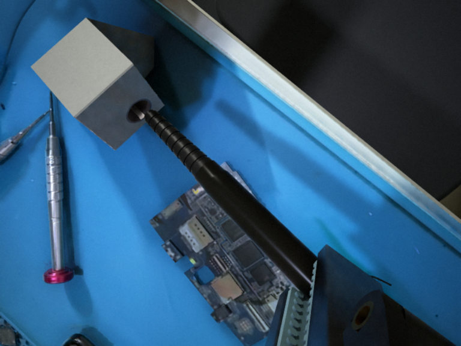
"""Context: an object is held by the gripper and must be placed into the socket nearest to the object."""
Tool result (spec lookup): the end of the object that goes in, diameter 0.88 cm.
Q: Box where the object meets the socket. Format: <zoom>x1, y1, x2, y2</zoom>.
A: <zoom>90, 90, 190, 190</zoom>
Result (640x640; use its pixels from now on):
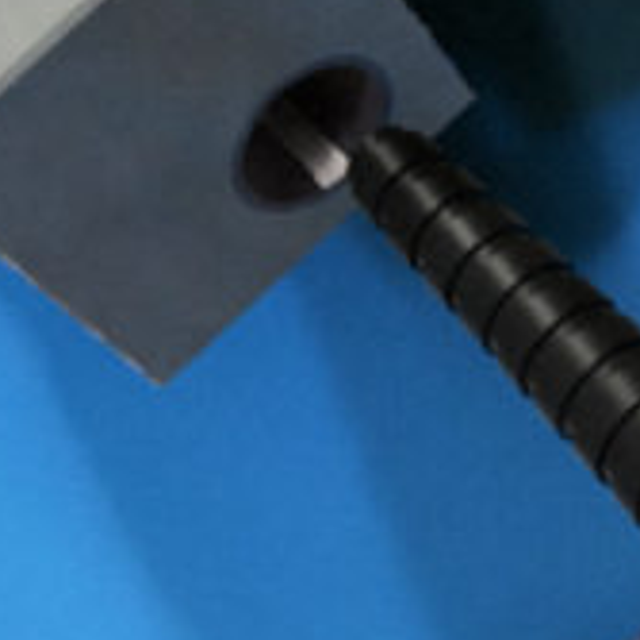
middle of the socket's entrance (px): (313, 134)
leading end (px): (375, 154)
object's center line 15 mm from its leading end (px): (519, 299)
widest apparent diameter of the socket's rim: 168 px
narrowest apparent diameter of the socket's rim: 103 px
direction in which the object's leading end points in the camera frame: [-0.68, -0.66, 0.33]
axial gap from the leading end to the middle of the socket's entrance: 6.5 mm
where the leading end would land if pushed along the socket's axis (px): (319, 96)
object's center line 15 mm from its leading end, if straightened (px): (511, 295)
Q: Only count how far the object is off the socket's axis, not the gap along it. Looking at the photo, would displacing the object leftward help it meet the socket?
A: Yes
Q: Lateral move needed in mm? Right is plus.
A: -2.1 mm
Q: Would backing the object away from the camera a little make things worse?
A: No
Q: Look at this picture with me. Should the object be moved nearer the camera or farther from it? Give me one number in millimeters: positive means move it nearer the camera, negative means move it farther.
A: -2.6 mm
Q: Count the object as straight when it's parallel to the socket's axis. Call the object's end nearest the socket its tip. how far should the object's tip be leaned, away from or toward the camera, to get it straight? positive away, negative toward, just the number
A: +4°
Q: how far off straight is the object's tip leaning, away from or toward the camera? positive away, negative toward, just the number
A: -4°
